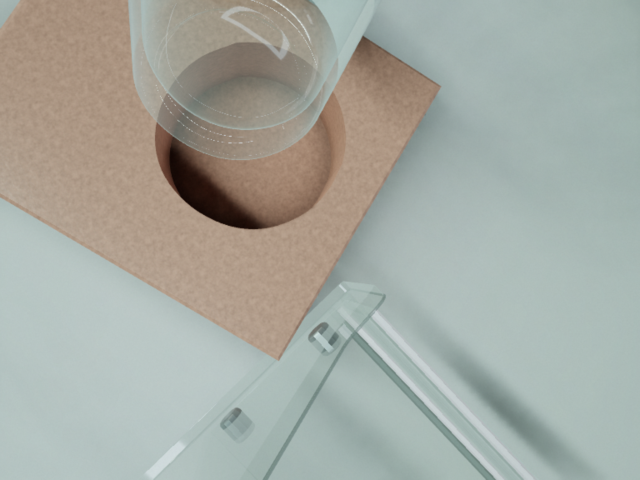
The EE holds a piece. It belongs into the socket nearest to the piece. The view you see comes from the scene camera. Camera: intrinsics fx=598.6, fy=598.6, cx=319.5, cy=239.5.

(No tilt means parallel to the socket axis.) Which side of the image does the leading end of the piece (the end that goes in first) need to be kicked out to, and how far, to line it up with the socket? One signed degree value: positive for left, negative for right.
-8°
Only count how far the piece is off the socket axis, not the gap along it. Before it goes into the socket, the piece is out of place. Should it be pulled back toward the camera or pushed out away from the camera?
Pulled back
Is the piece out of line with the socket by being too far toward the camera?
No
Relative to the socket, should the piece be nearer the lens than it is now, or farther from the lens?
Nearer
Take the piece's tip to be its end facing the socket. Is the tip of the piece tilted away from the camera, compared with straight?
No
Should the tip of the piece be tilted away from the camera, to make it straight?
Yes
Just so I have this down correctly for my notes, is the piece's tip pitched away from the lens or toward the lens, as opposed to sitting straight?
Toward
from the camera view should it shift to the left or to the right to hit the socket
to the right
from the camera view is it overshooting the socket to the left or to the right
to the left
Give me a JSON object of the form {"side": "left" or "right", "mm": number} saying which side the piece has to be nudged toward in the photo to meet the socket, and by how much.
{"side": "right", "mm": 4.1}
